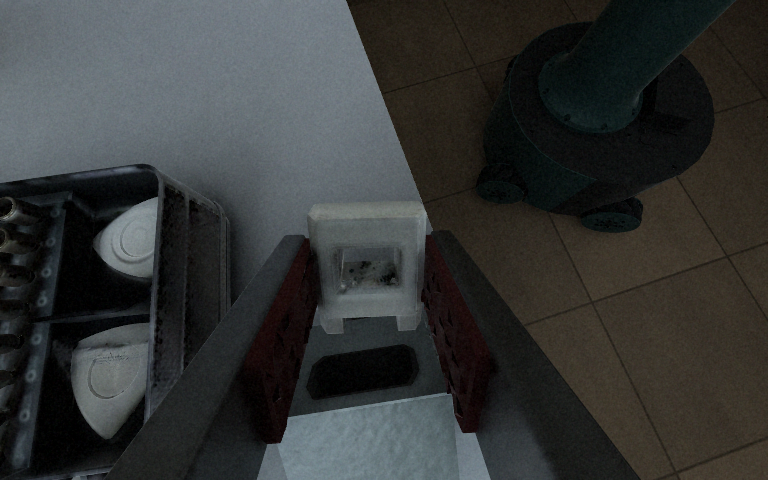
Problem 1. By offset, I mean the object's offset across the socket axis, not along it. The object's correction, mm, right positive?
-4.5 mm
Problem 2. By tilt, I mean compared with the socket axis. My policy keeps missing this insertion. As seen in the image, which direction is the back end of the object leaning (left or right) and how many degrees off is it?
Right, 6 degrees
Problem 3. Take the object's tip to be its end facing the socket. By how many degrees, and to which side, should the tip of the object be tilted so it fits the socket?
6° to the right
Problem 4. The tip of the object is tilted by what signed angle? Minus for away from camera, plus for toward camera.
-9°
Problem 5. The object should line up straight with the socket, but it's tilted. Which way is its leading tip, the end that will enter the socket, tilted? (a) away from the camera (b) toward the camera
a
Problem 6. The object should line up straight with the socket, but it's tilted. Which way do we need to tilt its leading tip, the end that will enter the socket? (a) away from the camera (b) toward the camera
b
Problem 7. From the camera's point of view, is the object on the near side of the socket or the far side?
The far side.
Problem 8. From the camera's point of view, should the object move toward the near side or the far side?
Toward the near side.
